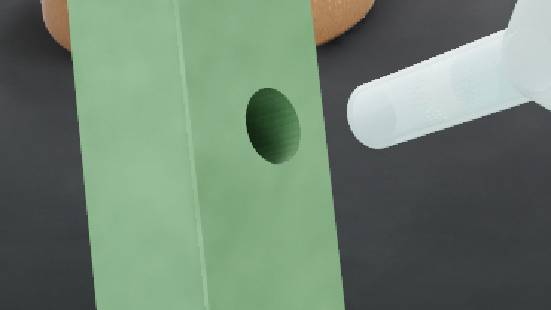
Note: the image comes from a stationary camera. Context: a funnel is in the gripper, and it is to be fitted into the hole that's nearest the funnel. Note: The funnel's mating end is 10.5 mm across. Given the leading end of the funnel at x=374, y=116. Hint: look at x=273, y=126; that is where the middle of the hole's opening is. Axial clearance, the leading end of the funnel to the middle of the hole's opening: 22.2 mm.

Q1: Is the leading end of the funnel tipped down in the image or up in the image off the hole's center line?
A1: Down

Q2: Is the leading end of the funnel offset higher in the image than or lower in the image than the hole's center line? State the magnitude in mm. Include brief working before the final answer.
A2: Leading end at x=374, y=116, hole at x=273, y=126
Gap along the axis ≈ 22.2 mm
Pushed straight in, it lands at x=271, y=143
Its miss has a component of 16.7 px down in the image
Scale that way ≈ 6.33 px/mm
Offset = 16.7 / 6.33 = 2.6 mm
Final answer: 2.6 mm lower

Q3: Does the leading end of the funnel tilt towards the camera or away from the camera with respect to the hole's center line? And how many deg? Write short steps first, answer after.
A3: Leading end at x=374, y=116
30 mm back along its center line: x=490, y=75
If it were straight, that would be at x=523, y=75
The difference has a component of 27.8 px towards the camera
At about 4.22 px/mm, that's 27.8 / 4.22 = 6.6 mm
Its rear end leans asin(6.6 / 30) = 13° that way, so its leading end points away from the camera
Final answer: 13 degrees away

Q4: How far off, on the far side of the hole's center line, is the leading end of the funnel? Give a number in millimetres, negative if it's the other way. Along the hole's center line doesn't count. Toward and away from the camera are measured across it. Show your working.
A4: Leading end at x=374, y=116, hole at x=273, y=126
Gap along the axis ≈ 22.2 mm
Pushed straight in, it lands at x=271, y=143
Its miss has a component of 6.0 px towards the camera
Scale that way ≈ 4.28 px/mm
Offset = 6.0 / 4.28 = 1.4 mm
Final answer: -1.4
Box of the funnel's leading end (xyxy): [347, 83, 401, 148]
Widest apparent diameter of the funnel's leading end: 66 px
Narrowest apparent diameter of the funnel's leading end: 53 px
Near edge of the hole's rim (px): x=247, y=133
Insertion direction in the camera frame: [-0.74, 0.22, 0.64]
